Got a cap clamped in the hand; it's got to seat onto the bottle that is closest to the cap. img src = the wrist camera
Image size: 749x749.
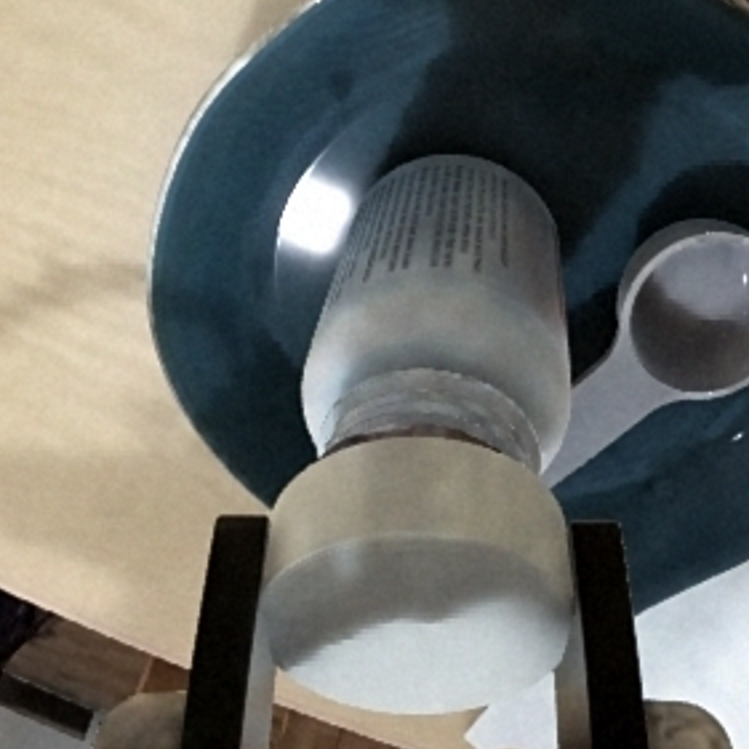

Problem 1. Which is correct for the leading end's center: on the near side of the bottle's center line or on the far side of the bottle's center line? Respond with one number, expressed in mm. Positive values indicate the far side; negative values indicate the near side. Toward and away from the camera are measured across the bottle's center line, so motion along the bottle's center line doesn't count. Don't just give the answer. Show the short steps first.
Leading end at (417, 545), bottle at (423, 508)
Gap along the axis ≈ 12.7 mm
Pushed straight on, it lands at (425, 483)
Its miss has a component of 24.9 px to the near side
Scale that way ≈ 4.25 px/mm
Offset = 24.9 / 4.25 = 5.9 mm
So: -5.9
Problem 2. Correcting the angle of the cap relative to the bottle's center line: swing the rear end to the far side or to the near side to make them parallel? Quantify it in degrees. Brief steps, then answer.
If it were straight, the cap would be seen about 50° from end-on
It's seen about 50° from end-on
Its rear end leans 50 - 50 = 0°
So: 0°
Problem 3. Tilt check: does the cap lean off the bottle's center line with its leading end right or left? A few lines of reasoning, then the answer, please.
Leading end at (417, 545)
10 mm back along its center line: (416, 599)
If it were straight, that would be at (409, 599)
The difference has a component of 6.9 px right
At about 7.13 px/mm, that's 6.9 / 7.13 = 1.0 mm
Its rear end leans asin(1.0 / 10) = 6° that way, so its leading end points left
So: left
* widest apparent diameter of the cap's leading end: 296 px
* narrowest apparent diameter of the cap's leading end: 194 px
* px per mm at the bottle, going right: 6.1
